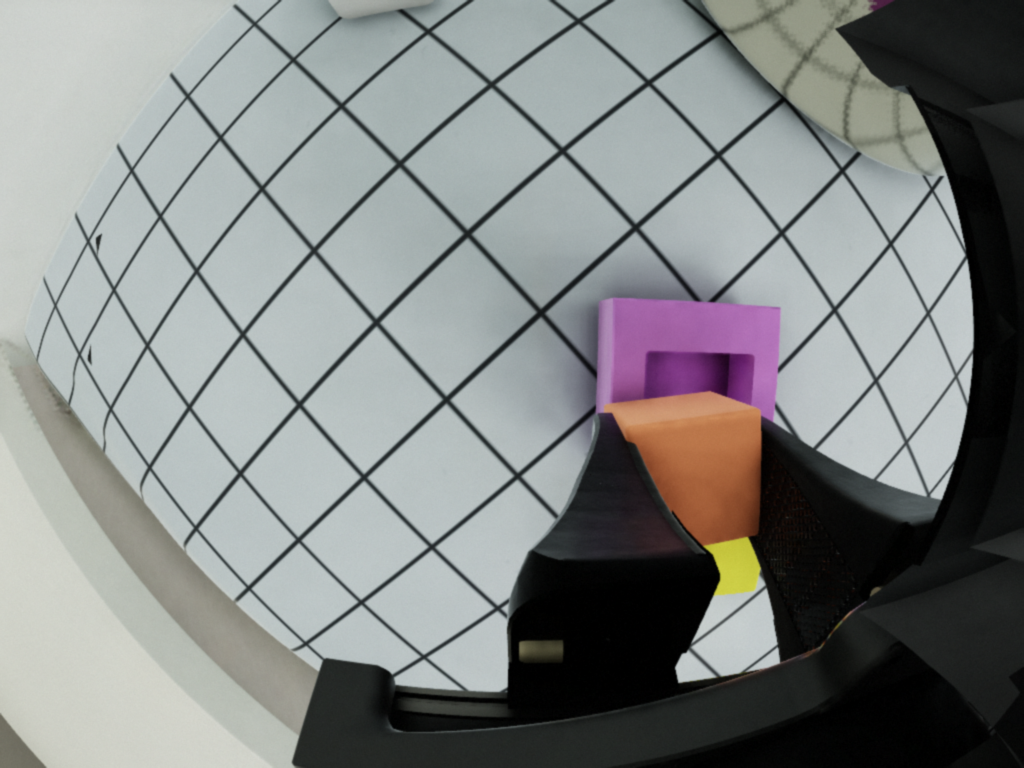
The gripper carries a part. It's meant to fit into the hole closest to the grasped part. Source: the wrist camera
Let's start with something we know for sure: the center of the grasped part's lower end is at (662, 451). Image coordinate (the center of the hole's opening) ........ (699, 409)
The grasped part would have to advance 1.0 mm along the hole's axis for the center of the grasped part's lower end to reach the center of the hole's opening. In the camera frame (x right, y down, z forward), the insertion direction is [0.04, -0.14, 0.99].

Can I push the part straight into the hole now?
Not yet. Turn the part 7 degrees clockwise, as seen from its rear end. Move the part 11.5 mm to the right and 12.6 mm toward the top of the picture. Then push it straight in.

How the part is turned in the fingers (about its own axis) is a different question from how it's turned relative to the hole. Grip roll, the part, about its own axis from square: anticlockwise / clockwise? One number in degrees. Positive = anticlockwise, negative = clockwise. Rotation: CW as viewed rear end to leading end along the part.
6

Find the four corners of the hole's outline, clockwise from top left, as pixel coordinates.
(645, 350), (754, 354), (744, 463), (639, 465)

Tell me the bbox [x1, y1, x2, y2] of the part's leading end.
[602, 390, 714, 510]

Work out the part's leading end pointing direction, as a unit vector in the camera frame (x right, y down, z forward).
[0.03, -0.11, 0.99]

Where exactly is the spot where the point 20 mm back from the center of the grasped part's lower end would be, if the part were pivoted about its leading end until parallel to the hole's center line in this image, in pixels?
(681, 472)

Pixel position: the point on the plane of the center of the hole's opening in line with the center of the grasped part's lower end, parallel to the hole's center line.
(661, 450)

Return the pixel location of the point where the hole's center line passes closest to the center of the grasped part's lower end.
(700, 410)

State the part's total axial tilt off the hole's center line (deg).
2
